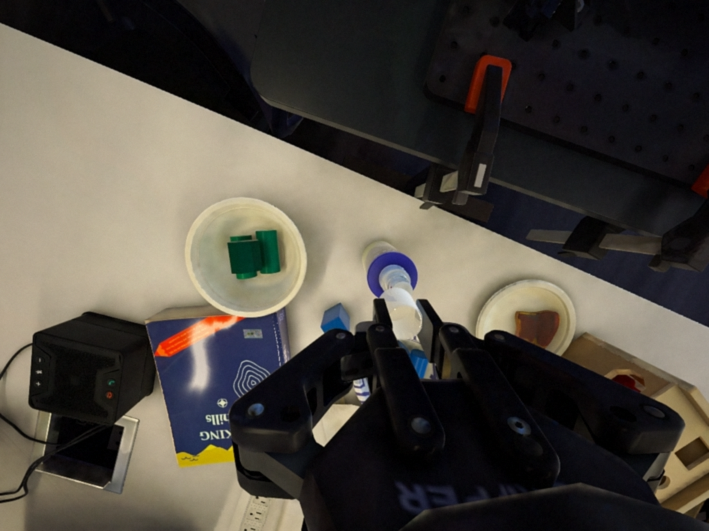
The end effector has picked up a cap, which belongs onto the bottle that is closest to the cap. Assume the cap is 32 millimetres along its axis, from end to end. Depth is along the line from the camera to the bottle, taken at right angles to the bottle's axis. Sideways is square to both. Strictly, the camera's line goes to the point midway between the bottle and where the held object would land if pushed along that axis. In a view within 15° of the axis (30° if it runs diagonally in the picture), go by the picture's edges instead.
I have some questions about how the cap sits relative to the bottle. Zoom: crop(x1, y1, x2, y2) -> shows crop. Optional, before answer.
crop(350, 260, 450, 360)
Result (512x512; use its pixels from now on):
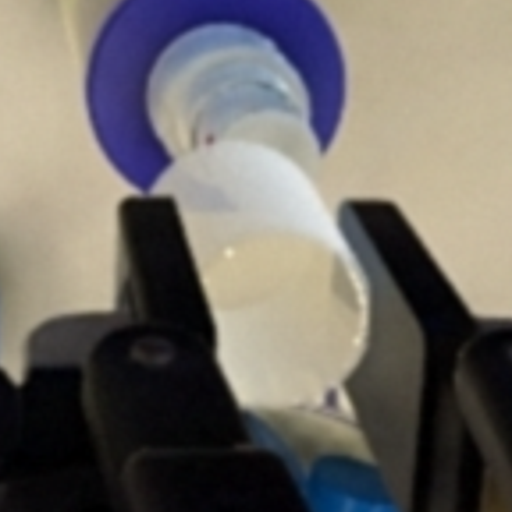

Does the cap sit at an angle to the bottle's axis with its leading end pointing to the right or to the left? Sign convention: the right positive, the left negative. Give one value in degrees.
0

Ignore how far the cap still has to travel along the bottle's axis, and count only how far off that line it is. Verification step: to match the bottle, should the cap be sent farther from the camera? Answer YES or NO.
YES

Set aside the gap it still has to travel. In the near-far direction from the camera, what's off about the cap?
It's too near the camera.

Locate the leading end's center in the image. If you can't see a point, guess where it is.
(231, 229)

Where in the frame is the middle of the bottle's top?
(267, 162)

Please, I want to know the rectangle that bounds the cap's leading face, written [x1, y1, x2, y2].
[140, 142, 322, 315]

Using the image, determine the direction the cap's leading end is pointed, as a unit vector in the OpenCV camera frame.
[-0.02, -0.18, 0.98]

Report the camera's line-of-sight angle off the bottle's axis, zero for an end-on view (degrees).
19

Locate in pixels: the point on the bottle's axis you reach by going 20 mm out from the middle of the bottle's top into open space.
(293, 201)

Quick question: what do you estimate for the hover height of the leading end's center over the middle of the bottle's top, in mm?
33.1

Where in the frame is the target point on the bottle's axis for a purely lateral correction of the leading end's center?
(313, 231)

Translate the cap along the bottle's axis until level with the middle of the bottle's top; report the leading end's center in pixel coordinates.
(198, 161)
